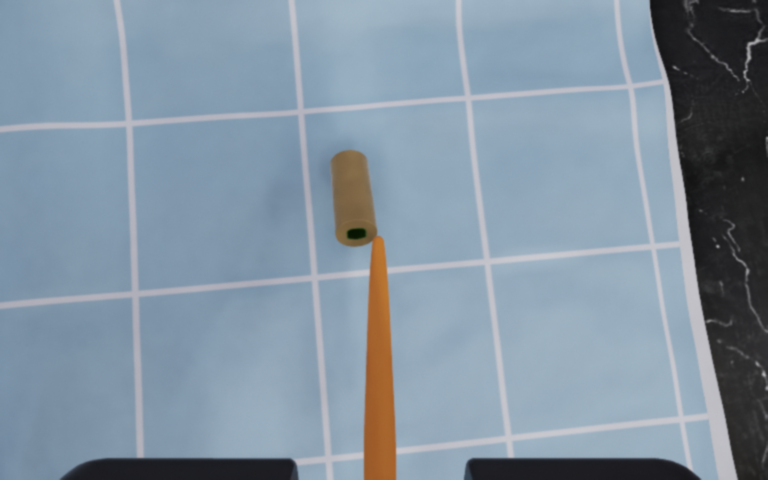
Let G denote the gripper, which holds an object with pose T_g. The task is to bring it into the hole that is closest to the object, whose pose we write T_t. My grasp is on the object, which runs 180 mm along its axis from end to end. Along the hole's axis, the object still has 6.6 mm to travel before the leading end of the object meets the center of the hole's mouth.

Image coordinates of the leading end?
[378, 236]

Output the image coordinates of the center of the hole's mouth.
[356, 234]

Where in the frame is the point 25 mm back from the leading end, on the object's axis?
[378, 297]

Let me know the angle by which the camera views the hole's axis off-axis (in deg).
51.5

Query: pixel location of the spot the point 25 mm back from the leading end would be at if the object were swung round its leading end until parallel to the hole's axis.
[386, 294]

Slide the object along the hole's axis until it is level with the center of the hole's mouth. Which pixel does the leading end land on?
[376, 222]

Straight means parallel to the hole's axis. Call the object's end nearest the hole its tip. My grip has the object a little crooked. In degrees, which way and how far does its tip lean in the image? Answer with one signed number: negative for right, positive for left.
-6.0°

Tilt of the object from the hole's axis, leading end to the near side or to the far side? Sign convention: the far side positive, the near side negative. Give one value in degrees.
-3.3

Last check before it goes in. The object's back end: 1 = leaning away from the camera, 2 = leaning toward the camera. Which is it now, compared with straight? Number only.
1

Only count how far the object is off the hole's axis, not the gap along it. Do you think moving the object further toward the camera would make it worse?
Yes

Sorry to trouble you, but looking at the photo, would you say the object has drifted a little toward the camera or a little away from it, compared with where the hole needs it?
toward
